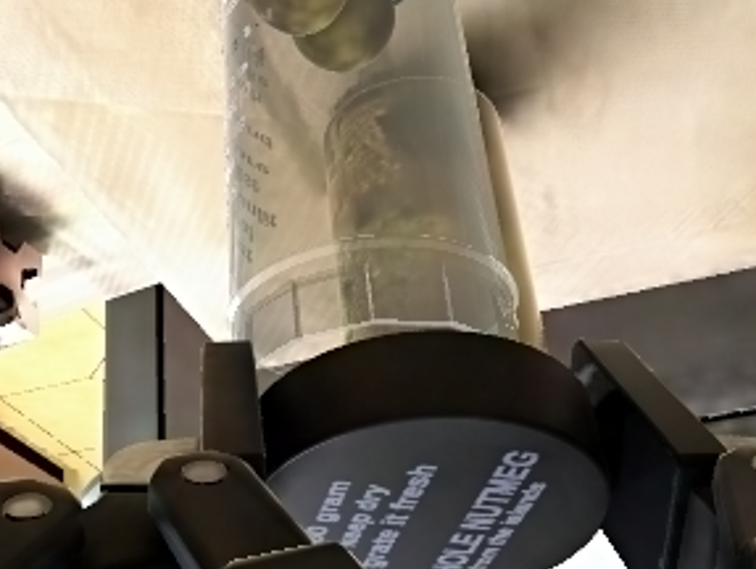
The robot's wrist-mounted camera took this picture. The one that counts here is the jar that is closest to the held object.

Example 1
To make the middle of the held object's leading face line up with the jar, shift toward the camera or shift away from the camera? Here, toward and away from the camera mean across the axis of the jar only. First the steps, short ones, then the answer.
Leading end at (415, 438), jar at (380, 387)
Gap along the axis ≈ 11.7 mm
Pushed straight on, it lands at (405, 365)
Its miss has a component of 18.7 px toward the camera
Scale that way ≈ 2.82 px/mm
Offset = 18.7 / 2.82 = 6.6 mm
So: away

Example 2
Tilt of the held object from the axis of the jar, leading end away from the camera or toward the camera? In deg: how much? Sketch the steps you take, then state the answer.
If it were straight, the held object would be seen about 68° from end-on
It's seen about 57° from end-on
Its rear end leans 68 - 57 = 11° toward the camera, so its leading end points away from the camera
So: 11° away

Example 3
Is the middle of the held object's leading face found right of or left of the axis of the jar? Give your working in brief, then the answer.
Leading end at (415, 438), jar at (380, 387)
Gap along the axis ≈ 11.7 mm
Pushed straight on, it lands at (405, 365)
Its miss has a component of 27.6 px right
Scale that way ≈ 6.61 px/mm
Offset = 27.6 / 6.61 = 4.2 mm
So: right

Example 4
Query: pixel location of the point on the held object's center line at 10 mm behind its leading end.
(424, 500)

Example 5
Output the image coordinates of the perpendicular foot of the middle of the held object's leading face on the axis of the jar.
(388, 458)
